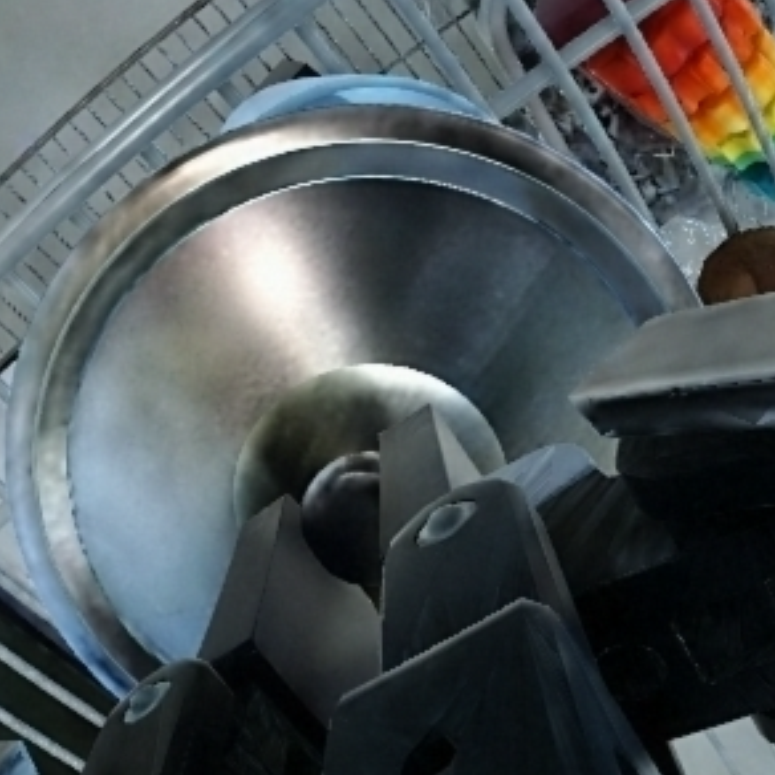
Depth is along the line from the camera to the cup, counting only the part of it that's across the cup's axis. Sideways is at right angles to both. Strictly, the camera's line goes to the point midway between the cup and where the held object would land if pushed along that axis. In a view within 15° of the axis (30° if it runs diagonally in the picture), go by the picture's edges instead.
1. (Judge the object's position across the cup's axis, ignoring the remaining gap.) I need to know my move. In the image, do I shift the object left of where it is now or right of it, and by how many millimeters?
Right of it, 15.1 mm

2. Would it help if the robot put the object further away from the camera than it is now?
No

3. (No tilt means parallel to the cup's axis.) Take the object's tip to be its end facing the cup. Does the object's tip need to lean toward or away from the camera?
It needs to lean toward the camera.

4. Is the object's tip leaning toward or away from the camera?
It's leaning away from the camera.

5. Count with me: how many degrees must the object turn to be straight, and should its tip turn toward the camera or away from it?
15 degrees, toward the camera.

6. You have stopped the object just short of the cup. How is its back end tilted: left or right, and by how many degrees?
Left, 5°

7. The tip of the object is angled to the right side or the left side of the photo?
It is angled to the right side.

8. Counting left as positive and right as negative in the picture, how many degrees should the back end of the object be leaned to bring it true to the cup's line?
-5°
